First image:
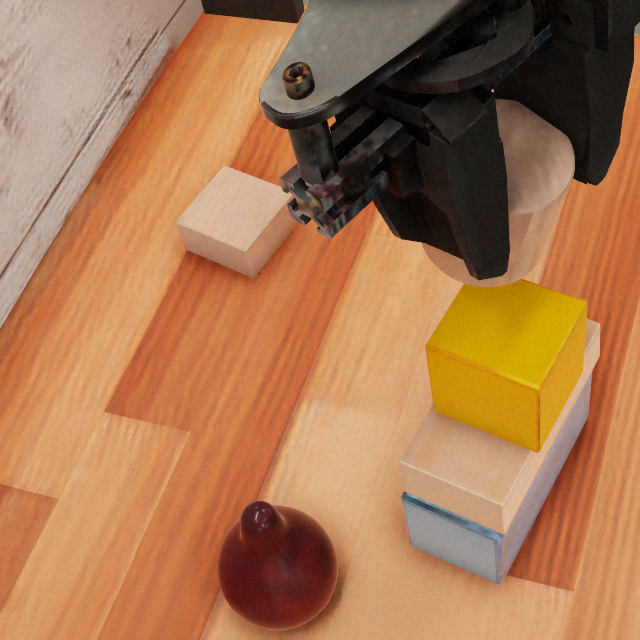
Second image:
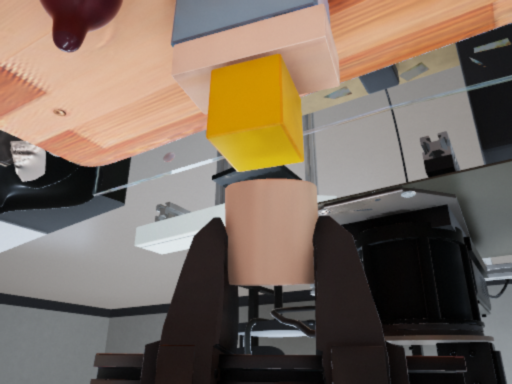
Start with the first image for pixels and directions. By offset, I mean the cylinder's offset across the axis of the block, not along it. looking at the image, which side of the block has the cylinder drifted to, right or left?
left

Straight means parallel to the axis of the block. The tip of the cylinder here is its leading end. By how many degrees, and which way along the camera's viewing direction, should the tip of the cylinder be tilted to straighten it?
9.0° toward the camera

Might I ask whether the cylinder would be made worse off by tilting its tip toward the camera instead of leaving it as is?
No

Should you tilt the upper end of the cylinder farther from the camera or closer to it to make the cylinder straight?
farther

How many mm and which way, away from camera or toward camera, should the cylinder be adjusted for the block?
11.3 mm toward the camera.

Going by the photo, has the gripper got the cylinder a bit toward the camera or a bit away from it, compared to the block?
A bit away from the camera, 11.3 mm.

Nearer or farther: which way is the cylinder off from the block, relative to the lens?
Farther

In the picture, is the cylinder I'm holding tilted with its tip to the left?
Yes

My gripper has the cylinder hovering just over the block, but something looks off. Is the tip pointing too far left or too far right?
Too far left.

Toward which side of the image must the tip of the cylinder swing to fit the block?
Right
